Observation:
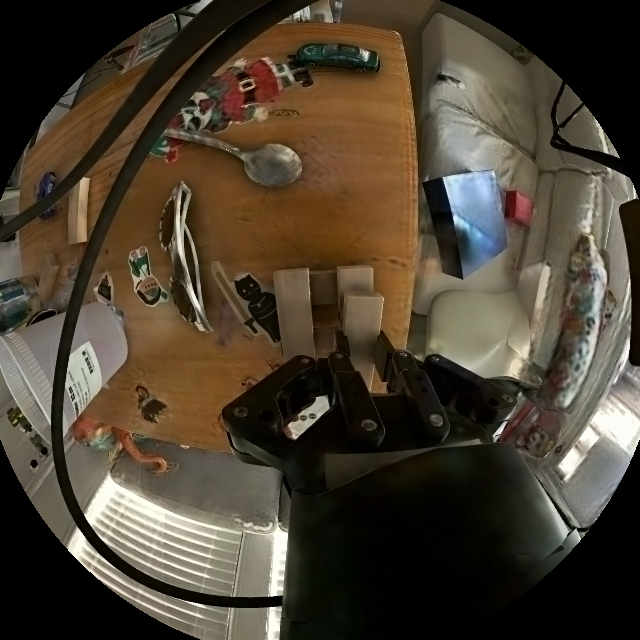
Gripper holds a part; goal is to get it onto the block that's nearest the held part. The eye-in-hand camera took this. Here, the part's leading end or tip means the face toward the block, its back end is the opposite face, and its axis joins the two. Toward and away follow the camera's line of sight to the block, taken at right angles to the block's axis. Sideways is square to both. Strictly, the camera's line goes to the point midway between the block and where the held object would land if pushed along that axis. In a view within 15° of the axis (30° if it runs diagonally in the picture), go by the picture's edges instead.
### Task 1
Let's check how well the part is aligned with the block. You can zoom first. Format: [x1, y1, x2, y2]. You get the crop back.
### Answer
[270, 220, 500, 450]
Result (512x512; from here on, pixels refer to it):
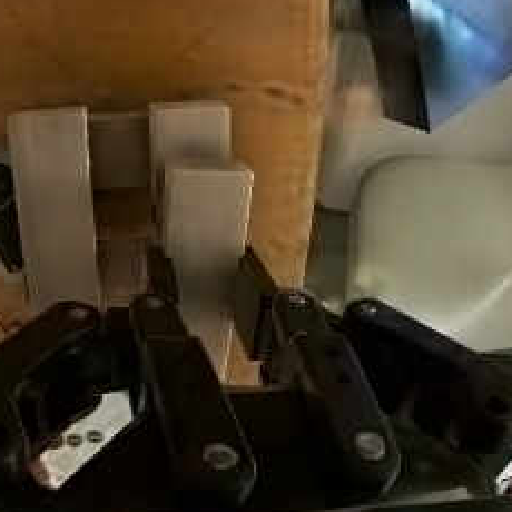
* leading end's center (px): [194, 267]
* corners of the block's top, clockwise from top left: [151, 108], [231, 105], [226, 316], [158, 321]
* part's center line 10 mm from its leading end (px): [199, 280]
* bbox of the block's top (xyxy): [151, 105, 231, 321]
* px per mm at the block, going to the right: 3.0
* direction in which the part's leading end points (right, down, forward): [-0.01, -0.36, 0.93]
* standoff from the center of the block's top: 2.6 mm
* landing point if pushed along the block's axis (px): [193, 263]
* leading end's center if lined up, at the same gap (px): [194, 223]
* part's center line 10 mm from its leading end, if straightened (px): [199, 280]

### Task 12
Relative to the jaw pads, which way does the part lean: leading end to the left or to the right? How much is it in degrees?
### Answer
1° left

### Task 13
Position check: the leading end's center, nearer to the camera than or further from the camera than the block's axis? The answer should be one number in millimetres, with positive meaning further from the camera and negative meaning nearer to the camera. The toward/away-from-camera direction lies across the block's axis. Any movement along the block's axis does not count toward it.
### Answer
14.6

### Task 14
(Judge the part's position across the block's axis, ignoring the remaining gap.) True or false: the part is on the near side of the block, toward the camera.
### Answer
False

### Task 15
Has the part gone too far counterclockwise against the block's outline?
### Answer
No
